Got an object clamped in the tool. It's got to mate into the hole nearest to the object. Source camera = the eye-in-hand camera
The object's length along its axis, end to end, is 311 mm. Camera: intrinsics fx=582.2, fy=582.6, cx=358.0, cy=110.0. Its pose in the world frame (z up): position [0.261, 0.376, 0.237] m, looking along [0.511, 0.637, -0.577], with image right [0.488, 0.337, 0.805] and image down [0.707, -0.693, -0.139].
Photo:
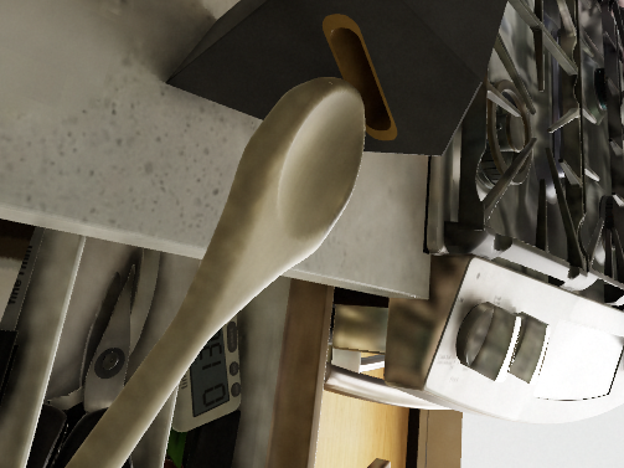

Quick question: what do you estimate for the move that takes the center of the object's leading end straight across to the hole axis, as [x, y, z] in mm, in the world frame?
[-0.1, 0.0, -0.2]

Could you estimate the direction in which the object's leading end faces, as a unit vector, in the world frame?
[0.08, 0.99, 0.06]

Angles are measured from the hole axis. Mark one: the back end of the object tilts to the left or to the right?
left

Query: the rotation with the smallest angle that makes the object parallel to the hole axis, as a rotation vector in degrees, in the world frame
[-4, 0, 5]

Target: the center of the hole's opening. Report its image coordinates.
[362, 83]

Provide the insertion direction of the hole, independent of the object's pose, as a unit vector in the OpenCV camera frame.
[0.34, -0.69, 0.64]

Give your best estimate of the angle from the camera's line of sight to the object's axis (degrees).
49

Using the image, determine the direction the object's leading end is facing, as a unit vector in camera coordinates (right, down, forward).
[0.43, -0.64, 0.64]

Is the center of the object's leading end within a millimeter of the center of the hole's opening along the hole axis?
no

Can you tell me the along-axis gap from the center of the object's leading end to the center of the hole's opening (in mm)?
7.8

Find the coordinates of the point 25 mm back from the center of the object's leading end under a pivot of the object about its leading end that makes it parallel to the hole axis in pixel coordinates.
[333, 142]

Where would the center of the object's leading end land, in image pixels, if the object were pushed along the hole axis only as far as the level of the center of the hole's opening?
[362, 83]
